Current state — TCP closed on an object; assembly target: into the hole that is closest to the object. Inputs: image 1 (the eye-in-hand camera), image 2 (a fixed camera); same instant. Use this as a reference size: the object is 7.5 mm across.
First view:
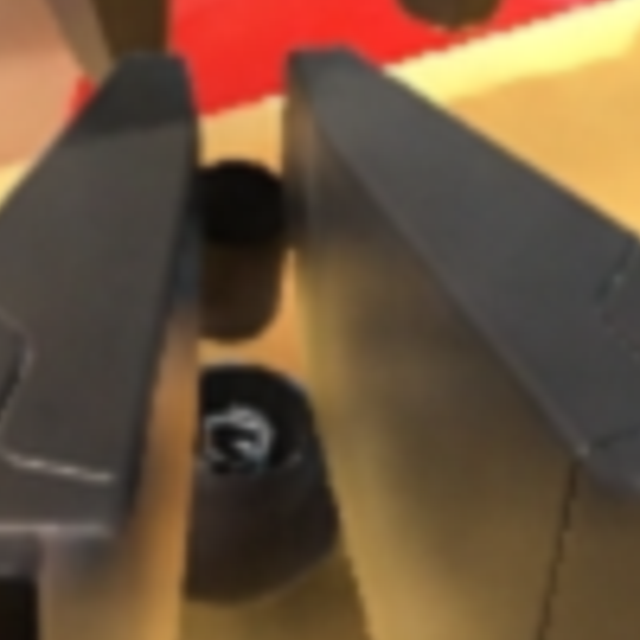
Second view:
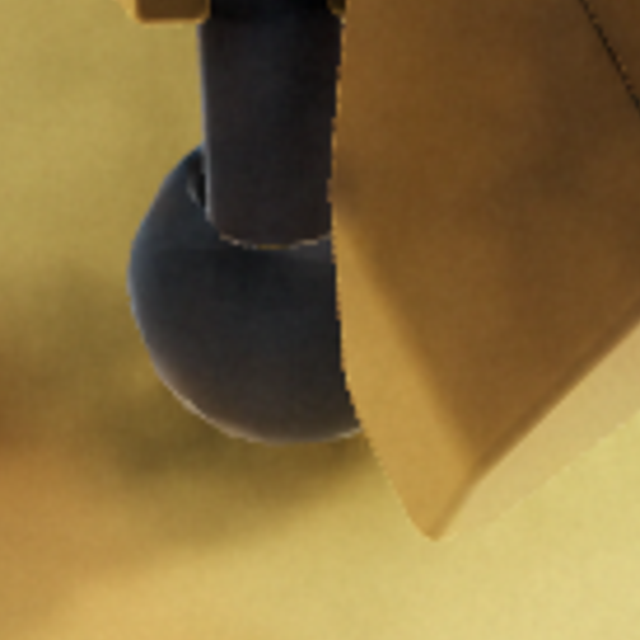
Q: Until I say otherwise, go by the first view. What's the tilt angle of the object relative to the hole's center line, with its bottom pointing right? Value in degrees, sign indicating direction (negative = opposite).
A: 2

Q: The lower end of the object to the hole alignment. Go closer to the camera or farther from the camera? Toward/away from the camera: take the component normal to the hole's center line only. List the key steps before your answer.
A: The first view: bottom at (227, 302), hole at (240, 420)
The second view: bottom at (281, 222), hole at (273, 169)
Let g be the gap along the axis, d the offset away from the first view's camera, and s the offset to the right in the first view
s ≈ -2.4 mm
In the first view it looks 8.1 mm out along the axis: 0.65 g + 0.76 d + 0.01 s = 8.1
In the second view it looks -2.8 mm out along the axis: 0.84 g - 0.53 d + 0.15 s = -2.8
Solving: g = 2.5 mm, d = 8.6 mm
=> Closer

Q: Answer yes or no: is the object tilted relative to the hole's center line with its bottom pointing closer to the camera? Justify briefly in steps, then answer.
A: Bottom at (227, 302)
10 mm back along its center line: (233, 223)
If it were straight, that would be at (244, 200)
The difference has a component of 22.0 px closer to the camera
At about 10.13 px/mm, that's 22.0 / 10.13 = 2.2 mm
Its top leans asin(2.2 / 10) = 13° that way, so its bottom points farther from the camera
=> No
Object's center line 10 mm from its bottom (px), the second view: (271, 45)
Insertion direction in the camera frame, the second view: [0.13, 0.80, 0.59]
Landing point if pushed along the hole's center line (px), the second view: (287, 260)
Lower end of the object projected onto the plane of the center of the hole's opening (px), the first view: (223, 325)

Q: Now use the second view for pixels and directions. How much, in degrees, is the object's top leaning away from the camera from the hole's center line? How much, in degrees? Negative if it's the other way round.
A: 11

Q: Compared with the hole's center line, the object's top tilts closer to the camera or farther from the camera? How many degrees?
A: Farther, 11 degrees
